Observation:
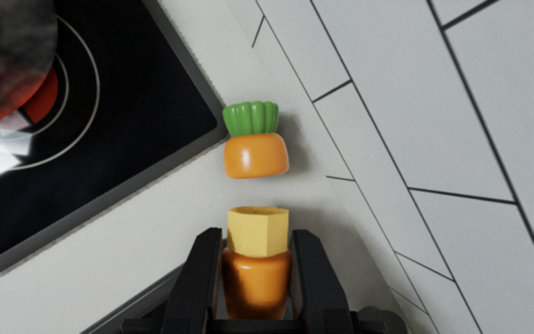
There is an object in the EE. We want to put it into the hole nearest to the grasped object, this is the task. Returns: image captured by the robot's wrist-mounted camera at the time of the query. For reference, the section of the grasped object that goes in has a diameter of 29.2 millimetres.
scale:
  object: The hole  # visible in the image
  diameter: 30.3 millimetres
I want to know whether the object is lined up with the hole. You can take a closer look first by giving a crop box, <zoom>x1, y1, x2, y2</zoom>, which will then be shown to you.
<zoom>160, 114, 380, 334</zoom>
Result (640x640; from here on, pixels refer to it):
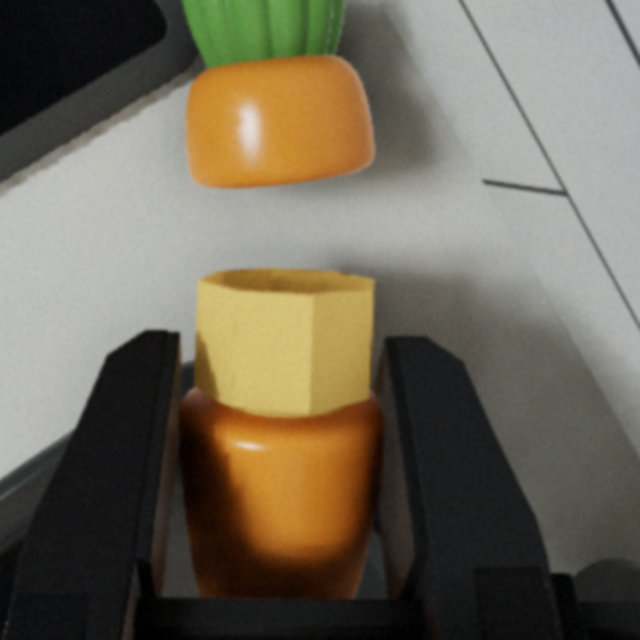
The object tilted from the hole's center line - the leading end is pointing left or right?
Right
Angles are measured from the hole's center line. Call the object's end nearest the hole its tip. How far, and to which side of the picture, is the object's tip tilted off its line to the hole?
9° to the right
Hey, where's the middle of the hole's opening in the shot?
(283, 175)
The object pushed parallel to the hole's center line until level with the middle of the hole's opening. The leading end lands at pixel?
(278, 187)
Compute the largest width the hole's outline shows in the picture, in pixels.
156
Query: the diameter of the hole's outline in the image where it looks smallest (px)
16
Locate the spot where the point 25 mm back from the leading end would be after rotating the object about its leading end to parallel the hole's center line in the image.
(305, 418)
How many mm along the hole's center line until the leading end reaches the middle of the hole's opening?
16 mm
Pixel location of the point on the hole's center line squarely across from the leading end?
(292, 256)
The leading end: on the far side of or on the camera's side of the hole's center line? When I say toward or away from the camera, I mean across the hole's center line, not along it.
Camera's side
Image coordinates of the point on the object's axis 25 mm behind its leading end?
(283, 425)
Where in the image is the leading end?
(289, 279)
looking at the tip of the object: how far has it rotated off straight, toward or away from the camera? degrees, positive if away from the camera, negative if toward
+5°
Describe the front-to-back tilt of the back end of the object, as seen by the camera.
Leaning toward the camera
